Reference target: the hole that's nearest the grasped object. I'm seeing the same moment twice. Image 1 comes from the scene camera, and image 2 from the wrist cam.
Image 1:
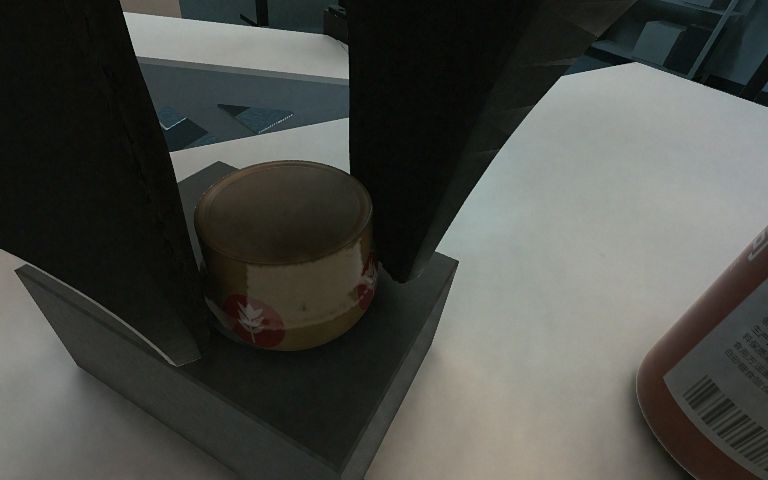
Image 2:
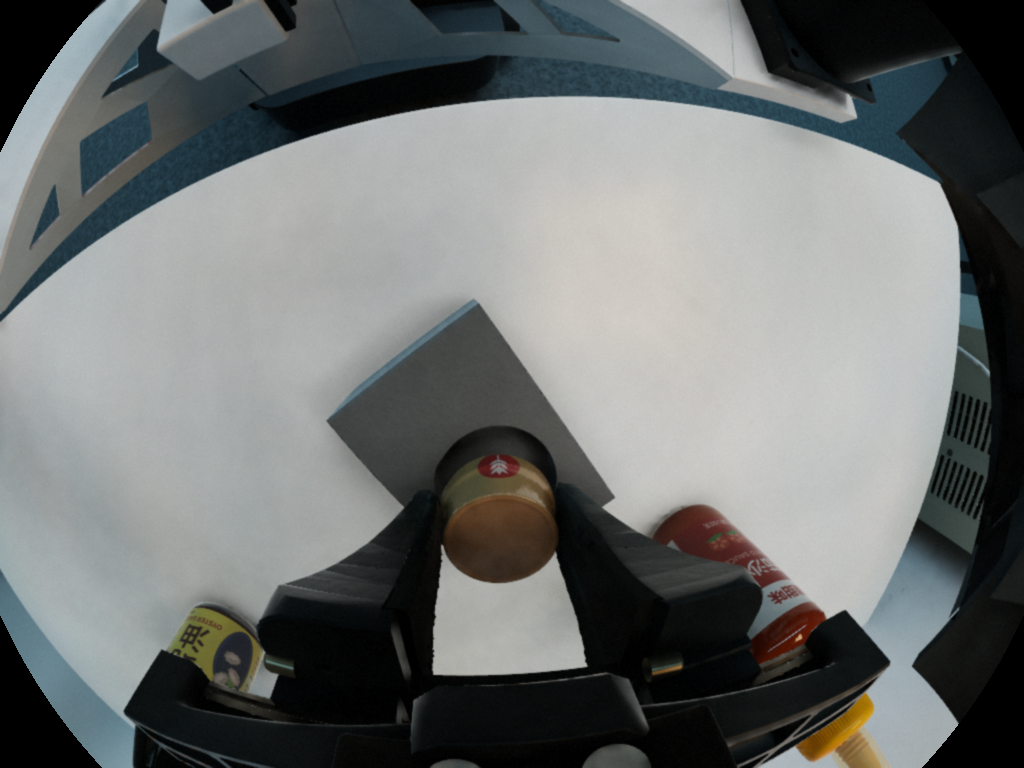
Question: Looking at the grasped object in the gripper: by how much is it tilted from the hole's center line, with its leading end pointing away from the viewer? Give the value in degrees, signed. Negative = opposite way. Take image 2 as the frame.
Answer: +0.8

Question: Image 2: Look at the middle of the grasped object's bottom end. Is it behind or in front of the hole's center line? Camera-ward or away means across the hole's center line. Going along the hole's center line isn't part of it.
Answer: behind

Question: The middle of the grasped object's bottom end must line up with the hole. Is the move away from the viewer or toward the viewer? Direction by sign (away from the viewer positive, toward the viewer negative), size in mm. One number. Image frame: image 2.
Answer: -5
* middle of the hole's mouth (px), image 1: [288, 276]
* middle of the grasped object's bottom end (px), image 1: [295, 281]
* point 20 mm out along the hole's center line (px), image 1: [285, 207]
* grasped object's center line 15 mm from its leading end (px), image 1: [289, 230]
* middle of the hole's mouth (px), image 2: [496, 483]
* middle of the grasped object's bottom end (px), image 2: [497, 502]
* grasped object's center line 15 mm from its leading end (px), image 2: [499, 529]
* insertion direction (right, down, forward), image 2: [-0.14, -0.25, 0.96]
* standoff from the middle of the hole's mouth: 3 mm
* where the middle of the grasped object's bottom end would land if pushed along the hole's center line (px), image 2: [496, 497]
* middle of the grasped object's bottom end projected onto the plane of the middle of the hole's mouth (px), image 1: [295, 292]

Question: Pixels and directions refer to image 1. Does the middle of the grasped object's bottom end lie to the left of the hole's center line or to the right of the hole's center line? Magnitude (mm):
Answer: 1 mm right

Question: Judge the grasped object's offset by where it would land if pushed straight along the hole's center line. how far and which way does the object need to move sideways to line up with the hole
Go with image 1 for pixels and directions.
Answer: 1 mm left
